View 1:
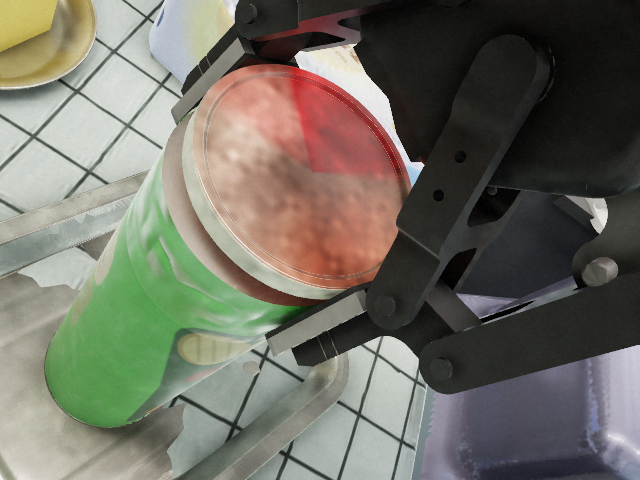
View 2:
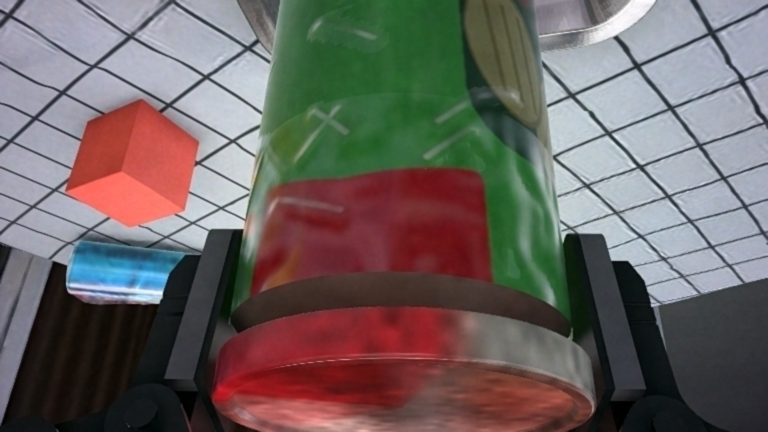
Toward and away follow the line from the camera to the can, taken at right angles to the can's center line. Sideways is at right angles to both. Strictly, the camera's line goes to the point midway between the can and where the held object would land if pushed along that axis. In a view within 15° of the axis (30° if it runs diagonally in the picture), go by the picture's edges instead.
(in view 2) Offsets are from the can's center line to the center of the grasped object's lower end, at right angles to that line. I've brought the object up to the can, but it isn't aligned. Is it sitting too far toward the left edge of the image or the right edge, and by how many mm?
The right edge, 0.8 mm
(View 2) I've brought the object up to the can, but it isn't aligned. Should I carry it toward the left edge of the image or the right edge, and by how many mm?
The left edge, 0.8 mm
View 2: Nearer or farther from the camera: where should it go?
farther
